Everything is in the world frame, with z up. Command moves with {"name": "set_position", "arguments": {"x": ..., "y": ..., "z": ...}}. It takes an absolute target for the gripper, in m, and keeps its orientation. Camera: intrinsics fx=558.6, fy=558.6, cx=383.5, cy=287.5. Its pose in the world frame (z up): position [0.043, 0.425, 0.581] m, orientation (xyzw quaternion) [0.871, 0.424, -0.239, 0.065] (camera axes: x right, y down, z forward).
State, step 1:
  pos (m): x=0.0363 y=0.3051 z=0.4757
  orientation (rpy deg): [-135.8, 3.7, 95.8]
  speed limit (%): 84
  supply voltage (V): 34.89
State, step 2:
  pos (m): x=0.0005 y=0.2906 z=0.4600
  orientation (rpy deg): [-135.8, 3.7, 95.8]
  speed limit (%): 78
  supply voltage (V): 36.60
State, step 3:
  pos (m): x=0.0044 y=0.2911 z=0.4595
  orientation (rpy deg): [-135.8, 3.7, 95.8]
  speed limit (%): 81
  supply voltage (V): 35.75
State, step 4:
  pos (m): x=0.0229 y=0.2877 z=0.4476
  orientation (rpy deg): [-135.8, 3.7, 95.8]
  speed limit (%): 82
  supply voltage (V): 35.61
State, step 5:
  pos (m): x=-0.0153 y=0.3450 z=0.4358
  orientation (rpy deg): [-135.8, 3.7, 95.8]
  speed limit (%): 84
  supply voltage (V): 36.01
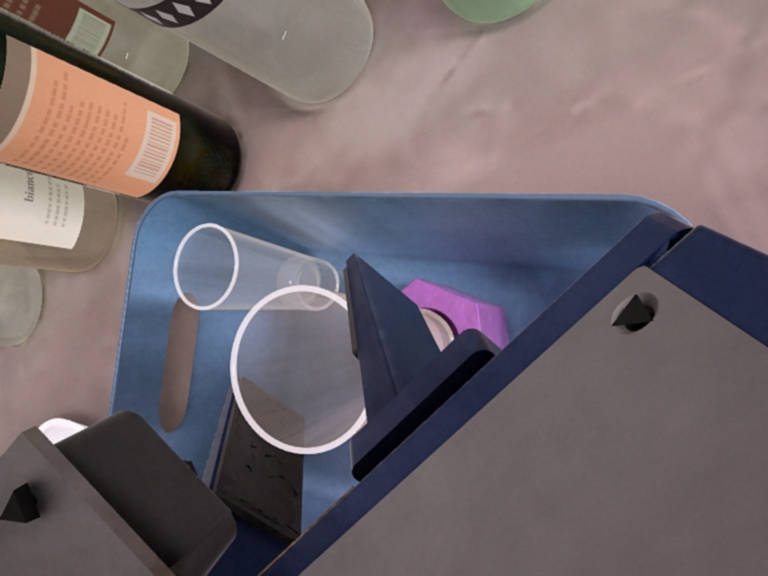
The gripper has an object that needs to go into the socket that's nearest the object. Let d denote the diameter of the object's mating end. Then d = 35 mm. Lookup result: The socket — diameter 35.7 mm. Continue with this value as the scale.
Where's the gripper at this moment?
x=-0.0153 y=0.3450 z=0.4358
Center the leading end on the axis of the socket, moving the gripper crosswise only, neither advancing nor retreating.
{"name": "set_position", "arguments": {"x": -0.0151, "y": 0.3451, "z": 0.4358}}
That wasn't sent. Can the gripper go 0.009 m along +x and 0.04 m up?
{"name": "set_position", "arguments": {"x": -0.0063, "y": 0.3450, "z": 0.4758}}
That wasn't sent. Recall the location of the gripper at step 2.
x=0.0005 y=0.2906 z=0.4600
